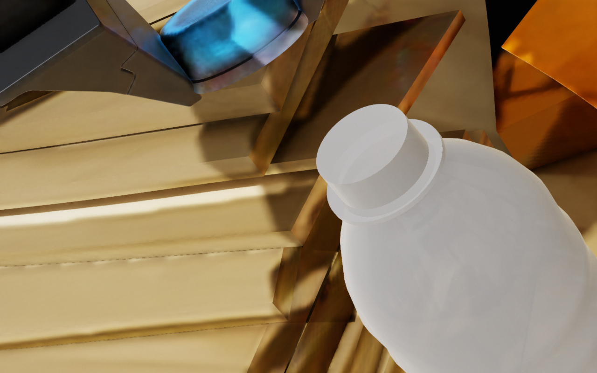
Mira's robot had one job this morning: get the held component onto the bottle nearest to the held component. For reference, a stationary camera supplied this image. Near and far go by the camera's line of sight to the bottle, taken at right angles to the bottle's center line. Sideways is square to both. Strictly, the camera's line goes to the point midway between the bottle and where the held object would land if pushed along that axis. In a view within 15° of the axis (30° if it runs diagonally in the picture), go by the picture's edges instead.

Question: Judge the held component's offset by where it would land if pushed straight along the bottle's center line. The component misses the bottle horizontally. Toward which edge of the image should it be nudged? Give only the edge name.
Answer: right
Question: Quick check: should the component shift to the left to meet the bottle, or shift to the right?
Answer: It should shift to the right.
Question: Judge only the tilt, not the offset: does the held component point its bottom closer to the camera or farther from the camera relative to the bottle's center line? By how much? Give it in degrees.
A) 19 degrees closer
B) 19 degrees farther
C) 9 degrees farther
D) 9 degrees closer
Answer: A
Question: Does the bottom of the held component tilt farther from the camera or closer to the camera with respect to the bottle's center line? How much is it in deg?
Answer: 19 degrees closer
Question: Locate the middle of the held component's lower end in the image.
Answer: [250, 54]
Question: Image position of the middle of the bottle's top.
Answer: [361, 143]
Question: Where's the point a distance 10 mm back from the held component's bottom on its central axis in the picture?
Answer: [227, 19]
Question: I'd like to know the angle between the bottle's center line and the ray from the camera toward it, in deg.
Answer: 51
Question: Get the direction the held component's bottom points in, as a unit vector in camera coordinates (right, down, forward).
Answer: [0.51, 0.79, 0.34]
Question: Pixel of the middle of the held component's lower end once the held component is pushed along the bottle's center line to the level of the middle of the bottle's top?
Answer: [329, 156]
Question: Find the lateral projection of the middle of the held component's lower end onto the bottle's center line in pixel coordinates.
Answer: [283, 39]
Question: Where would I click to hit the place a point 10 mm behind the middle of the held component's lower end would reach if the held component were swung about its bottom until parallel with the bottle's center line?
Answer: [227, 25]
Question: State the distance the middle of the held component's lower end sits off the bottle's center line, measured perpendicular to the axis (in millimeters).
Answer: 9.1
